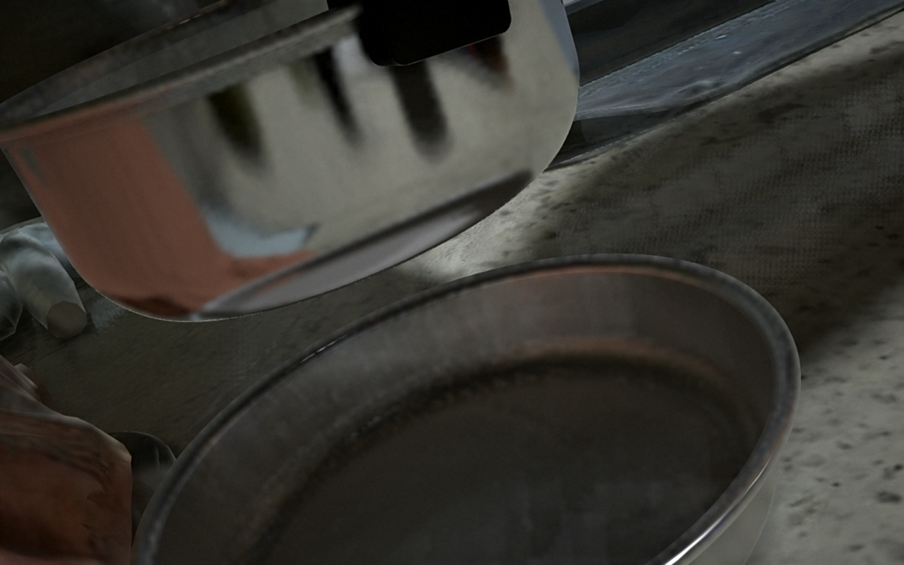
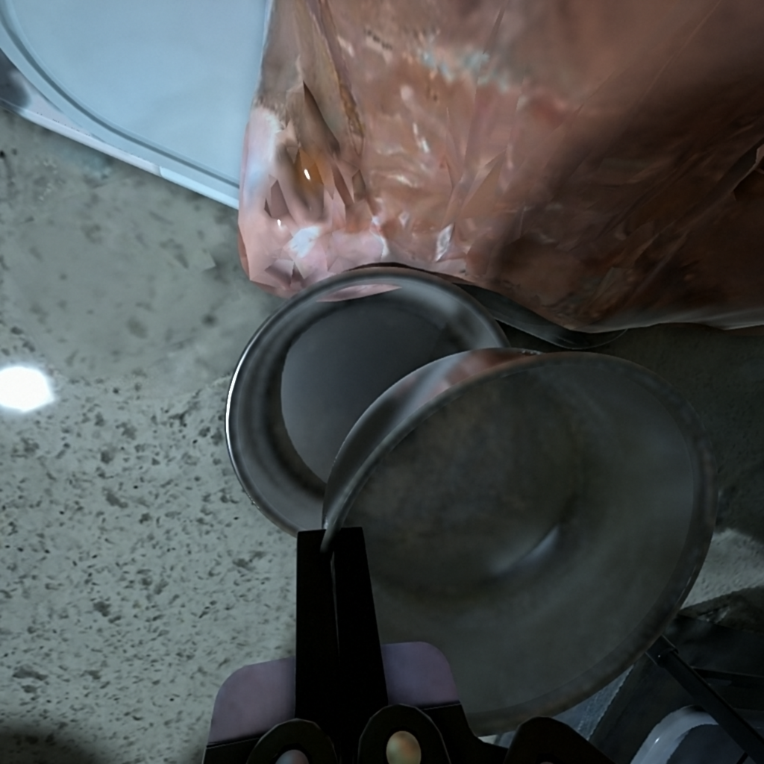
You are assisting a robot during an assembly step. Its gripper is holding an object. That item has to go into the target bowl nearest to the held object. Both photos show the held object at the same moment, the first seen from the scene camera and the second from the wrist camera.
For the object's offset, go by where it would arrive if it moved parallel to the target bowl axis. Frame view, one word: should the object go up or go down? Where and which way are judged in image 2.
up
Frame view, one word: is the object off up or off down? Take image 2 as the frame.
down
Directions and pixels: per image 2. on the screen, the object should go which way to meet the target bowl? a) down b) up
b
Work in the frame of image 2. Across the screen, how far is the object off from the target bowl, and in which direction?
19.9 mm to the right
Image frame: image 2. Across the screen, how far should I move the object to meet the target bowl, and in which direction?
19.9 mm to the left
